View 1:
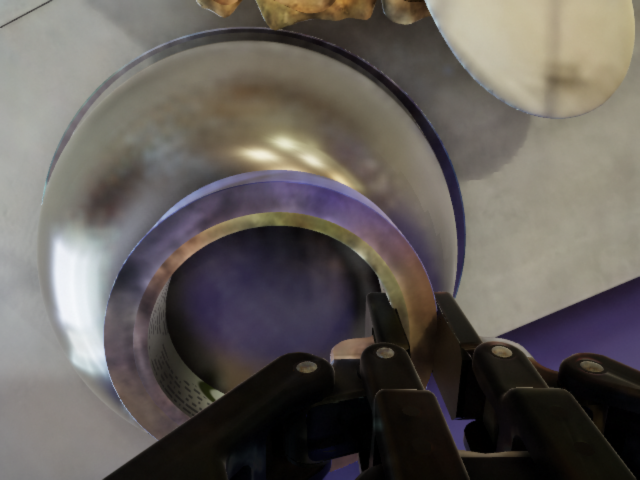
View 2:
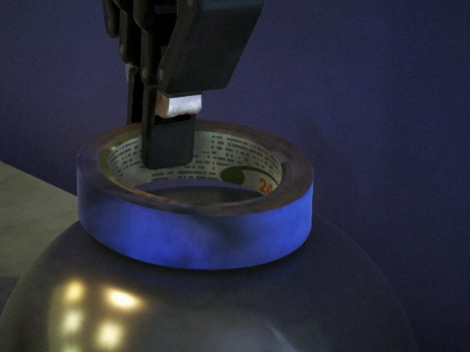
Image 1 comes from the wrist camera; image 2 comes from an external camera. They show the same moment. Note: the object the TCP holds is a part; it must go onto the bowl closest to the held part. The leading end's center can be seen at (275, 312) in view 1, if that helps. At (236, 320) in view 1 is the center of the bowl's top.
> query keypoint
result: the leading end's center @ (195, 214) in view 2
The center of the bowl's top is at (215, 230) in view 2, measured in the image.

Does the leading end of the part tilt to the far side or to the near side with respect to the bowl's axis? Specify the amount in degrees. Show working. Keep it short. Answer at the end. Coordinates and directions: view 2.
Leading end at (195, 214)
20 mm back along its center line: (197, 170)
If it were straight, that would be at (197, 170)
The difference has a component of 0.1 px to the near side
At about 1.01 px/mm, that's 0.1 / 1.01 = 0.1 mm
Its back end leans asin(0.1 / 20) = 0° that way
Final answer: 0°
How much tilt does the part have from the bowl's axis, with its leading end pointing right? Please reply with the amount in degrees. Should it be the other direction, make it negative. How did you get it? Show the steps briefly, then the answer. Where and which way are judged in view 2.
Leading end at (195, 214)
20 mm back along its center line: (197, 170)
If it were straight, that would be at (197, 170)
The difference has a component of 0.1 px right
At about 2.48 px/mm, that's 0.1 / 2.48 = 0.0 mm
Its back end leans asin(0.0 / 20) = 0° that way
Final answer: 0
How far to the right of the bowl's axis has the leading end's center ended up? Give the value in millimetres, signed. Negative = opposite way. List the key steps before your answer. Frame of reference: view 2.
Leading end at (195, 214), bowl at (215, 230)
Gap along the axis ≈ 1.5 mm
Pushed straight on, it lands at (195, 218)
Its miss has a component of 20.5 px left
Scale that way ≈ 2.46 px/mm
Offset = 20.5 / 2.46 = 8.3 mm
Final answer: -8.3
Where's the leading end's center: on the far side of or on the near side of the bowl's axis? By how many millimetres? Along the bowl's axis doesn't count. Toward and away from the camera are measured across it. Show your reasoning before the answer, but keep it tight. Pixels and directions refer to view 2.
View 2: leading end at (195, 214), bowl at (215, 230)
View 1: leading end at (275, 312), bowl at (236, 320)
Let g be the gap along the axis, d the offset away from view 2's camera, and s the offset to the right in view 2
s ≈ -8.3 mm
In view 2 it looks 6.0 mm out along the axis: 0.9 g + 0.44 d = 6.0
In view 1 it looks 11.6 mm across the axis (right is positive): 0.99 d - 0.12 s = 11.6
Solving: g = 1.4 mm, d = 10.7 mm
Final answer: Far side, 10.7 mm
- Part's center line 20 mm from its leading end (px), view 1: (271, 340)
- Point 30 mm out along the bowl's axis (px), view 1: (223, 365)
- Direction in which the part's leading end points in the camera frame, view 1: [-0.02, -0.28, 0.96]
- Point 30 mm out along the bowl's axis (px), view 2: (219, 162)
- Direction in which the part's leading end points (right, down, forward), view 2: [-0.06, 0.91, 0.41]
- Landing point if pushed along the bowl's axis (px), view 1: (275, 311)
